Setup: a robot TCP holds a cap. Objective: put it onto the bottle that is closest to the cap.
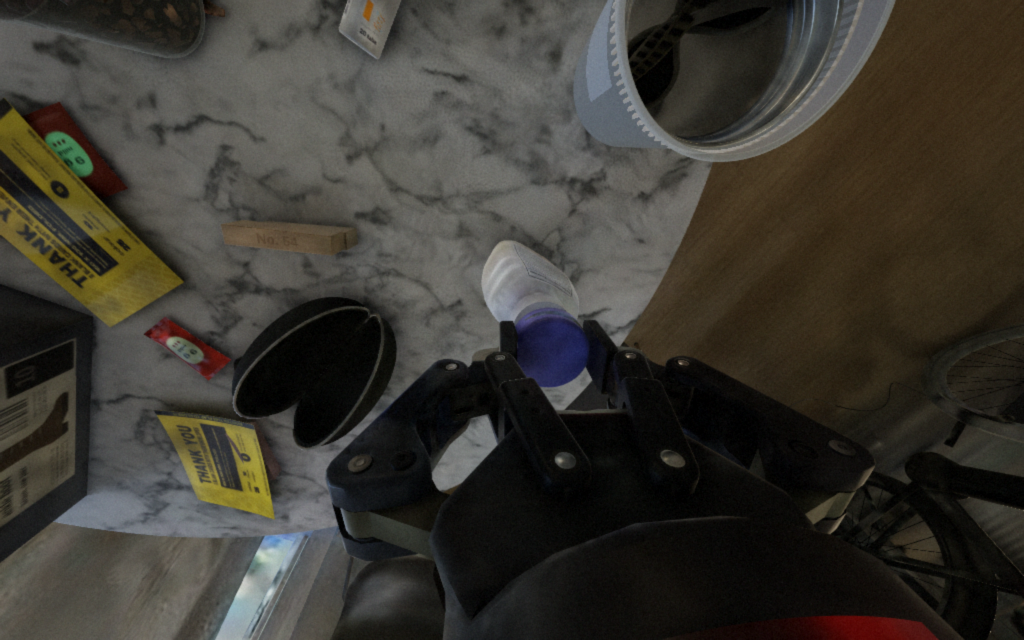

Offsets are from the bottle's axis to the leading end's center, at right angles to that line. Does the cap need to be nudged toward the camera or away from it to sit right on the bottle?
Away from it
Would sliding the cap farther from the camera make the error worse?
No
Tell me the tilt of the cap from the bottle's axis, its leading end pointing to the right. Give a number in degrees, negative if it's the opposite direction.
0
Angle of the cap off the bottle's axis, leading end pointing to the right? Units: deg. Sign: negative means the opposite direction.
0
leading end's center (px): [547, 341]
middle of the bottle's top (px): [542, 329]
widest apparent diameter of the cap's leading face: 74 px
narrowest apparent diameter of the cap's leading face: 65 px
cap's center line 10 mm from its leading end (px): [550, 351]
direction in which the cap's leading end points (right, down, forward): [-0.06, -0.41, 0.91]
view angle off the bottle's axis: 28°
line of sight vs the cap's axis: 29°
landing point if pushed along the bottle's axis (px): [541, 327]
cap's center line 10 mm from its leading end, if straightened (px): [550, 351]
